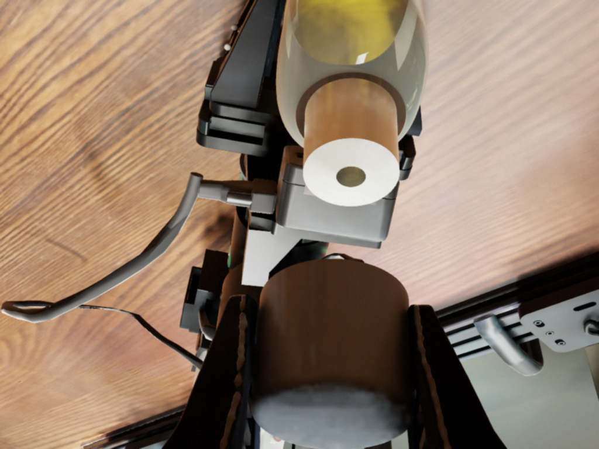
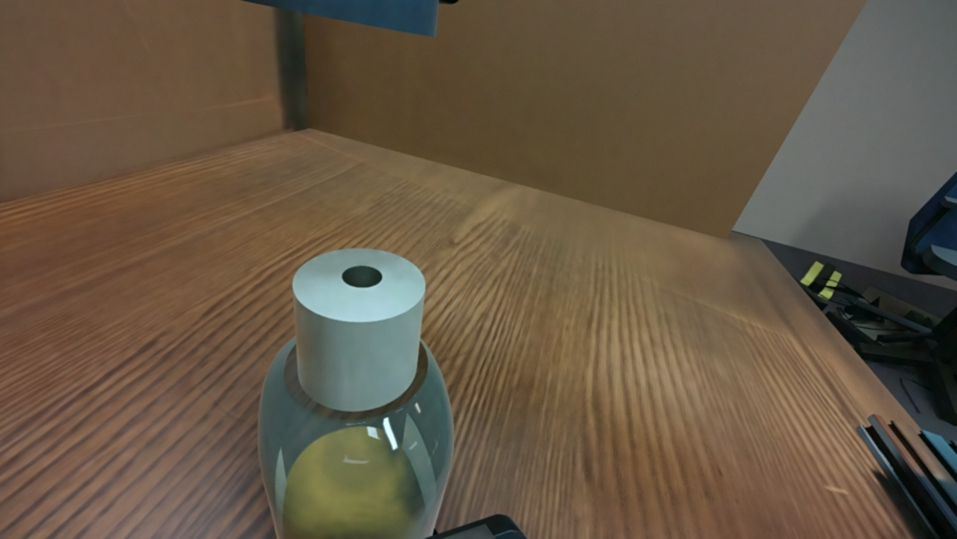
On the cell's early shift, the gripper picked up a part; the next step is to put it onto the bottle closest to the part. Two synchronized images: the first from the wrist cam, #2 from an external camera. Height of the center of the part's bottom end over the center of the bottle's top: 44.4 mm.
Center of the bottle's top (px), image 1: (350, 176)
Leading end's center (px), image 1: (333, 304)
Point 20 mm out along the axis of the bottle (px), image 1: (351, 234)
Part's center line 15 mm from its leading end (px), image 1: (333, 366)
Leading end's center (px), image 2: (328, 15)
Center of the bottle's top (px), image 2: (362, 276)
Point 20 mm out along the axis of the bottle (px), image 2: (364, 184)
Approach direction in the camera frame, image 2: [-0.18, 0.83, 0.52]
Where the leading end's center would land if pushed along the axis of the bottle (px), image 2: (334, 264)
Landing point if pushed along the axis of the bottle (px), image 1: (336, 160)

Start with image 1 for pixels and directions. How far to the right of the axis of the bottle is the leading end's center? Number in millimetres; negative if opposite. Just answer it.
-4

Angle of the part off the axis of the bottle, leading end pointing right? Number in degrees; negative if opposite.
0

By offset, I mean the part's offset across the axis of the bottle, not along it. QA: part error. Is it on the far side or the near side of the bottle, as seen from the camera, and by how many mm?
Near side, 6 mm

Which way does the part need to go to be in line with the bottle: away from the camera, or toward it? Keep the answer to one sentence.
It needs to go away from the camera.
